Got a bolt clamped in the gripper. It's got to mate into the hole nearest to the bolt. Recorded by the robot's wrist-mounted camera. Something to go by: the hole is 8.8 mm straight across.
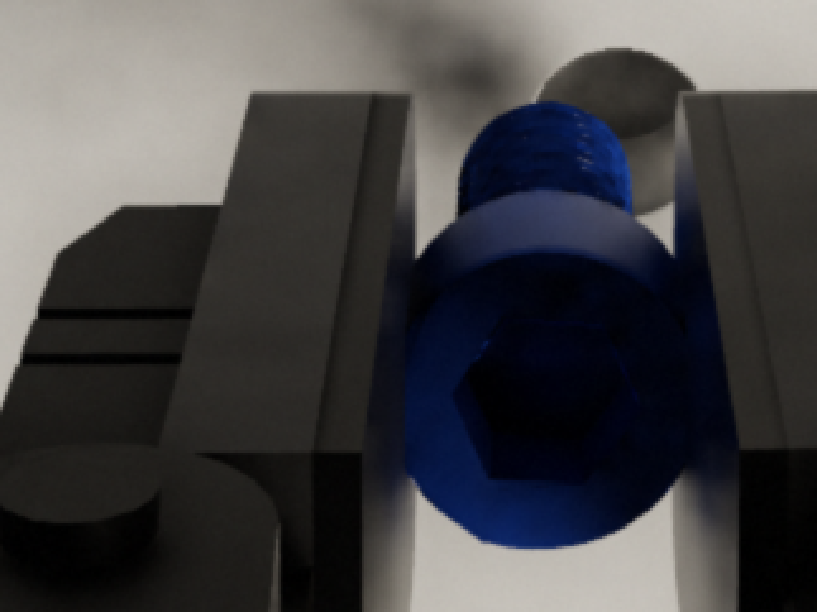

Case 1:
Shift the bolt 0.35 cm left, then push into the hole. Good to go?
Not yet. That move goes the wrong way. Tilt the bolt's tail end 7° away from the camera, pivoting on its leading end. Shift the bolt 0.35 cm right. Then slide it straight in.
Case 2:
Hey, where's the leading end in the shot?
(545, 182)
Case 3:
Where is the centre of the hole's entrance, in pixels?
(618, 134)
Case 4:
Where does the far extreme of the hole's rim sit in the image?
(617, 217)
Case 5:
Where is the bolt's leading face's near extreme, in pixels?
(545, 98)
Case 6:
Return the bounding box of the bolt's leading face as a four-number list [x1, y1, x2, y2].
[458, 99, 631, 266]
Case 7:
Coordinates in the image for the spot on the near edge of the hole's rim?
(619, 50)
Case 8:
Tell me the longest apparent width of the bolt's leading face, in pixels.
173 px
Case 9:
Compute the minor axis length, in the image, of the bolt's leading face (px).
164 px
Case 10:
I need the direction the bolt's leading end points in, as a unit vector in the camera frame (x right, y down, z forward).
[-0.04, -0.13, 0.99]
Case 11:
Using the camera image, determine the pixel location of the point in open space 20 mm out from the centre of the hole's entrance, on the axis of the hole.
(620, 322)
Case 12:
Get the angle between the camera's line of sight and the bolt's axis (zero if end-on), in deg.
18°
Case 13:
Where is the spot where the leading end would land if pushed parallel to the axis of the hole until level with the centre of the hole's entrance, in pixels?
(546, 134)
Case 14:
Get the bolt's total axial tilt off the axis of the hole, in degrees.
7°
